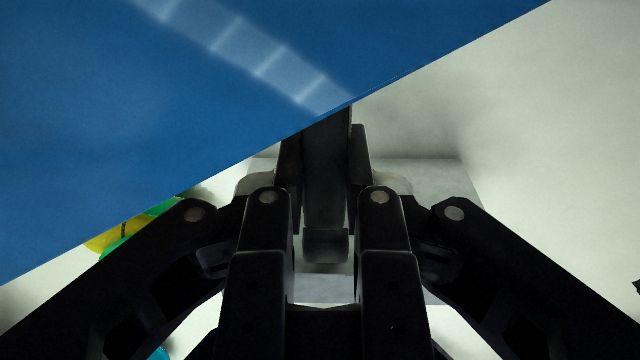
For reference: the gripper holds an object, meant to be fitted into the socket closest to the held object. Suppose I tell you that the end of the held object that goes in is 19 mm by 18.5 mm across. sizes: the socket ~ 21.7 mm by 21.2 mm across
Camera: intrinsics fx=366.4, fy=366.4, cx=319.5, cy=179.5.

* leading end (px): (323, 213)
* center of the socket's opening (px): (325, 244)
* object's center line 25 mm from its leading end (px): (323, 175)
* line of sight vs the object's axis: 36 degrees
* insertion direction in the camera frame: [0.01, 0.79, 0.62]
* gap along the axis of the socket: 13.5 mm
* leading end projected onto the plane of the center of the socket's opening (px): (323, 234)
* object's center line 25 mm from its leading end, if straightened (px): (323, 167)
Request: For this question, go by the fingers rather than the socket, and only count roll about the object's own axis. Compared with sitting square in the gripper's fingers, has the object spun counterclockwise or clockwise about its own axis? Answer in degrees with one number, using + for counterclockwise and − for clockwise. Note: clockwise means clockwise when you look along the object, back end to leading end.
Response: 0
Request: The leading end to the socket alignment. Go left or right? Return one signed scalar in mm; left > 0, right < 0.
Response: -0.5
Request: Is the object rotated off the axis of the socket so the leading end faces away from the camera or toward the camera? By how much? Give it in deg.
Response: 11 degrees away
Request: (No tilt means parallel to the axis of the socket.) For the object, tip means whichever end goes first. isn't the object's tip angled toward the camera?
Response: no
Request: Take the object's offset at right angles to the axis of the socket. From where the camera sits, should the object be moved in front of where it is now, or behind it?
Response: in front
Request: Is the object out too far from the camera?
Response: Yes
